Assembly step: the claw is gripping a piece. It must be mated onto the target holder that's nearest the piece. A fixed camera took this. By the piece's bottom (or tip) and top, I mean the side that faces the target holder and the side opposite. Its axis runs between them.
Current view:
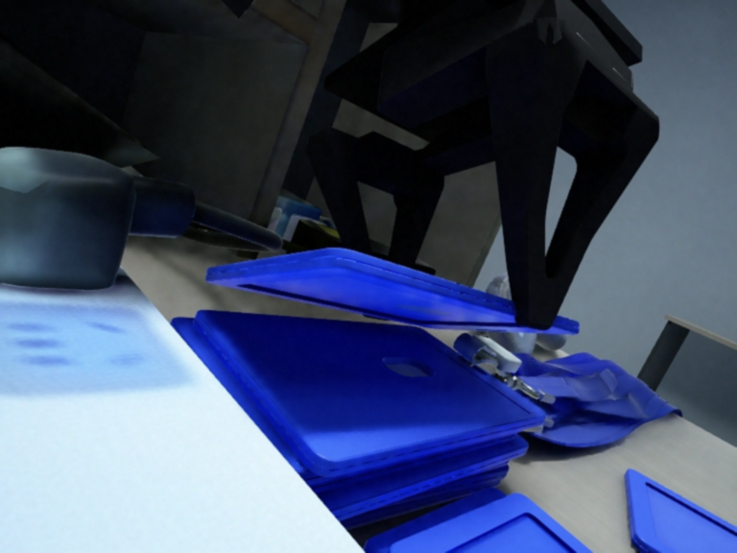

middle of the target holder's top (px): (391, 367)
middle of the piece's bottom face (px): (403, 310)
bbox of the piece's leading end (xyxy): [199, 266, 583, 335]
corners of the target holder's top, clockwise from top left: (190, 307), (418, 325), (552, 415), (324, 466)
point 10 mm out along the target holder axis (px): (402, 340)
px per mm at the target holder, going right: 3.1
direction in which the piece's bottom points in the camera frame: [-0.12, 0.98, -0.17]
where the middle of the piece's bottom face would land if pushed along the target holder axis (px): (382, 359)

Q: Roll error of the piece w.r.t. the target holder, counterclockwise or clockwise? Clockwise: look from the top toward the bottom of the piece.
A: clockwise

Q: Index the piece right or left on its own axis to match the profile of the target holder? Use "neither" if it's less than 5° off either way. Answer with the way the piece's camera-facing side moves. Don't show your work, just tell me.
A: right

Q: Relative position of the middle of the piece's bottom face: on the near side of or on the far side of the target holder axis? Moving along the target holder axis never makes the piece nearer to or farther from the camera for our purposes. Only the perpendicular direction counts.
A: far side

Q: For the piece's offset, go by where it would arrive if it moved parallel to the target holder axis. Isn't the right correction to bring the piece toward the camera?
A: Yes

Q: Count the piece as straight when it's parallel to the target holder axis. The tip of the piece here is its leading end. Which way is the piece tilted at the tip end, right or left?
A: Right

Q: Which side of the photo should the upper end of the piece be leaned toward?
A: The right.

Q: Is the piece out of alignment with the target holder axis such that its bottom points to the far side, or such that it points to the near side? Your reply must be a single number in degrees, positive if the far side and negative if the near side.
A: -20

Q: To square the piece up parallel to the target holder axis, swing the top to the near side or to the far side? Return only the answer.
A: near side
